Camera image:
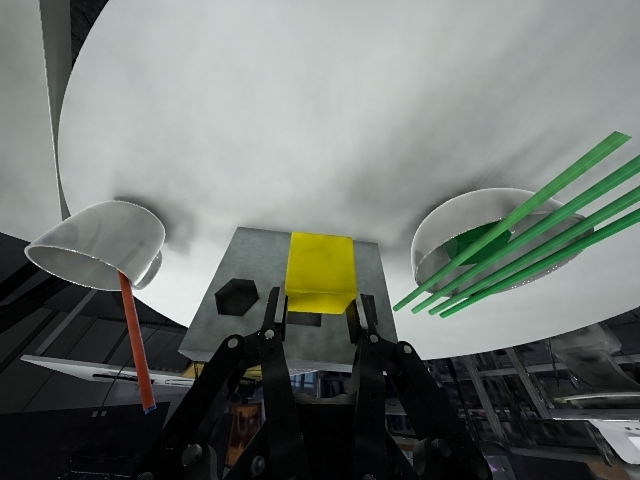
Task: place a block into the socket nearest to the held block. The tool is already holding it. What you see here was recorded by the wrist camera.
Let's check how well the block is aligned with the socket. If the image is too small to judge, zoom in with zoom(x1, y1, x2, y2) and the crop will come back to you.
zoom(240, 200, 390, 350)
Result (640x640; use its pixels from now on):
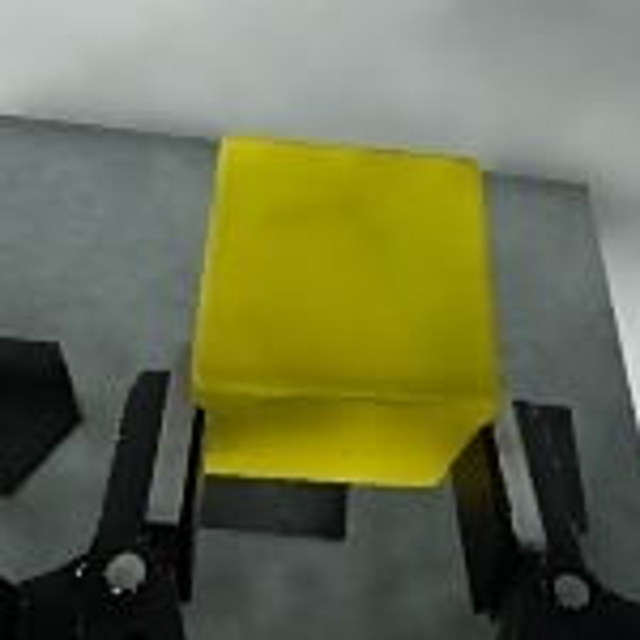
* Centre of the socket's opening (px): [257, 436]
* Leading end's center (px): [320, 366]
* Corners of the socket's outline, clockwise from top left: [180, 344], [353, 362], [346, 541], [144, 523]
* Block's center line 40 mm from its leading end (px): [342, 282]
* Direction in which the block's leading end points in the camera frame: [-0.12, 0.57, 0.81]

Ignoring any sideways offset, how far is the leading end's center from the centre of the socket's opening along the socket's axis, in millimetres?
Can't tell exactly at this size: probably 48 to 73 mm. A closer look would settle it.
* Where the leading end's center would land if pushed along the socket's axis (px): [299, 465]
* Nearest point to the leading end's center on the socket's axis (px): [268, 333]

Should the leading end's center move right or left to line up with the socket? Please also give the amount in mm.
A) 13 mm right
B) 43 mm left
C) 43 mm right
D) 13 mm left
D

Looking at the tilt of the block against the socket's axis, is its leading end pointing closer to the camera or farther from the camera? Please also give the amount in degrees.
Farther, 7°

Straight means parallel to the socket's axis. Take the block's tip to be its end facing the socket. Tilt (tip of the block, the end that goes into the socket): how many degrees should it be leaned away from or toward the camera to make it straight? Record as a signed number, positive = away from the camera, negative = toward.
-7°

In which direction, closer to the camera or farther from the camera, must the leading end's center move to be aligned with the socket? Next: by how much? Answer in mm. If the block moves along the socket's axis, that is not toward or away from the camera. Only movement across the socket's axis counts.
Farther, 6 mm

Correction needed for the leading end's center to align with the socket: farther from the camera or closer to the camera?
Farther
